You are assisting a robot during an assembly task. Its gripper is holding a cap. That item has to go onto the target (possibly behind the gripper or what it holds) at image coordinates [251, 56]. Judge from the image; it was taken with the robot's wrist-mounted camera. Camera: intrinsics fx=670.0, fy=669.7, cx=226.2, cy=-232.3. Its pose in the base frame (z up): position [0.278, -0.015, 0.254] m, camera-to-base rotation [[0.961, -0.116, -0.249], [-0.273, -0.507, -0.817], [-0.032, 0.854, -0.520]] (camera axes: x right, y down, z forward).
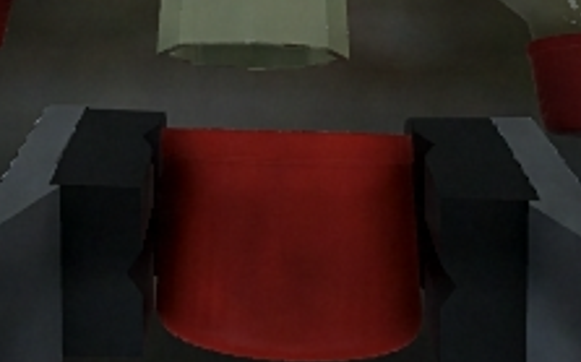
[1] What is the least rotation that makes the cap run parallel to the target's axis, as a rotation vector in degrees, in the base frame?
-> [-3, 0, 0]
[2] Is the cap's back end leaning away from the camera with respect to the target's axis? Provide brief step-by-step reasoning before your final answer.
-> If it were straight, the cap would be seen about 87° from end-on
It's seen about 90° from end-on
Its back end leans 90 - 87 = 3° away from the camera, so its leading end points towards the camera
So: yes
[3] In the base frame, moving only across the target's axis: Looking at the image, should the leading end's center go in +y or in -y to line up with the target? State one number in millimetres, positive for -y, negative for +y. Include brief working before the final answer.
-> Move right ≈ -4.2 mm, along [0.97, -0.22, 0.00]
Move away from the camera ≈ 1.8 mm, along [-0.22, -0.97, 0.00]
y: -4.2 × -0.22 + 1.8 × -0.97 = -0.8 mm
So: 0.8
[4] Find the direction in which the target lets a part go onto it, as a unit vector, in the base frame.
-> [0.00, 0.00, -1.00]
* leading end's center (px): [284, 130]
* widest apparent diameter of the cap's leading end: 254 px
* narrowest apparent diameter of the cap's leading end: 2 px
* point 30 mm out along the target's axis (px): [248, 351]
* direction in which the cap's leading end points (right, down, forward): [0.02, -0.88, 0.47]
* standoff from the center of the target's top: 8.6 mm
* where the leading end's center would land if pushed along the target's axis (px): [283, 55]
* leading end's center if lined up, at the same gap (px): [250, 130]
